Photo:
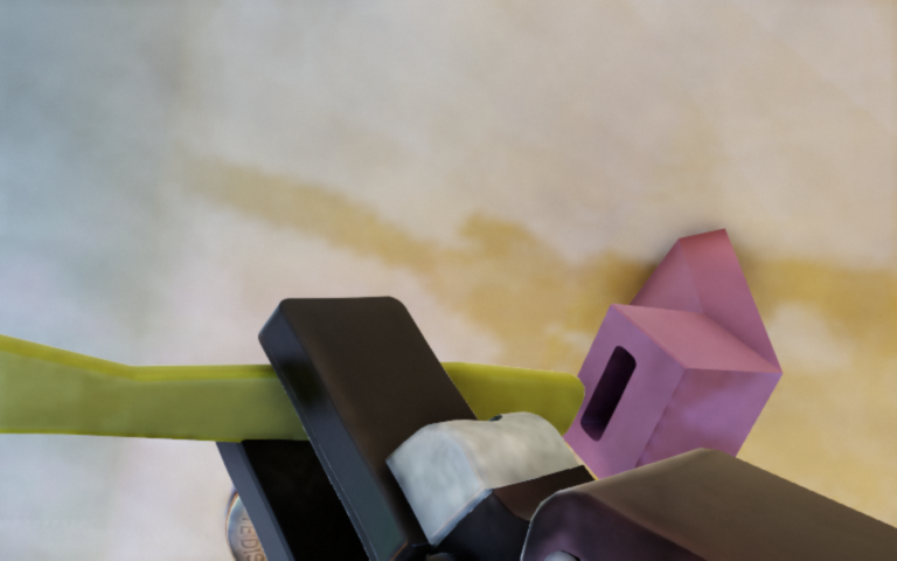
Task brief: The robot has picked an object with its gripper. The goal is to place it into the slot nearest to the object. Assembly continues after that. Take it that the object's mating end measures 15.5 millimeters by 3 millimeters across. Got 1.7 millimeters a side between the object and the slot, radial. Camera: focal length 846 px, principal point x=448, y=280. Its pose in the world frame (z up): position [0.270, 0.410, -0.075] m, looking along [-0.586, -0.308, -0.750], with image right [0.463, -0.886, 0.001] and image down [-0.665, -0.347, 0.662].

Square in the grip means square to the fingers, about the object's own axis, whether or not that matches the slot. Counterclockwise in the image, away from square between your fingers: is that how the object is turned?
Yes
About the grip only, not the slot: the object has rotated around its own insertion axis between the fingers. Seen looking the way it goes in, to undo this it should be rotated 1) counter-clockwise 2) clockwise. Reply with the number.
2
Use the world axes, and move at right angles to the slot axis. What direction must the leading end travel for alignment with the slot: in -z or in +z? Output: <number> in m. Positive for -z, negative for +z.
0.004
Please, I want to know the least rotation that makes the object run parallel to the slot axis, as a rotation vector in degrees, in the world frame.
[-2, -1, 4]
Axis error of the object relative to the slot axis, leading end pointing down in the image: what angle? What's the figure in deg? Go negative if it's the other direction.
1
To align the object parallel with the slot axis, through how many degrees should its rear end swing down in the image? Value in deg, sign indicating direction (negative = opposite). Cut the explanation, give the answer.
1
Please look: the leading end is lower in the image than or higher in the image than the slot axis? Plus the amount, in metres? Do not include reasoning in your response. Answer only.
0.003 m lower
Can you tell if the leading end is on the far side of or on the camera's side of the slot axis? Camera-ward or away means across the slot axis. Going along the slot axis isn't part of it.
camera's side
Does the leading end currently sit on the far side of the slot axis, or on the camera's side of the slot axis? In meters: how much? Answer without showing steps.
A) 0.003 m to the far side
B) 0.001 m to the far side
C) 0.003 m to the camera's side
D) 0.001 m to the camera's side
C
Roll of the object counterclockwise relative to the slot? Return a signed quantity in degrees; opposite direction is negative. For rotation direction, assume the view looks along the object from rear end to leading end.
1
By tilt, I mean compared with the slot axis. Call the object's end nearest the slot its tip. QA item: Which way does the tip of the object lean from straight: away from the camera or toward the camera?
The tip leans 5° away from the camera.
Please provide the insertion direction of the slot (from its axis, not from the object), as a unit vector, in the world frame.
[0.00, -0.94, -0.35]
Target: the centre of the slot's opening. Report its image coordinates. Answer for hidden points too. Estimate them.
x=607, y=394
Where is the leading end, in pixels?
x=574, y=410
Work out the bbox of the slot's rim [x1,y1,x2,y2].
[580, 346, 636, 441]
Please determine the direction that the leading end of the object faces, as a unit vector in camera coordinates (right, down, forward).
[0.78, 0.12, 0.61]
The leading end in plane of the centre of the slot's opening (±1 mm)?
no
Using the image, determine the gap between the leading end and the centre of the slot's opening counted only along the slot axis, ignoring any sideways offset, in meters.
0.011
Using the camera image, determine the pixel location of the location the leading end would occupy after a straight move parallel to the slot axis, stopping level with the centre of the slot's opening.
x=617, y=410
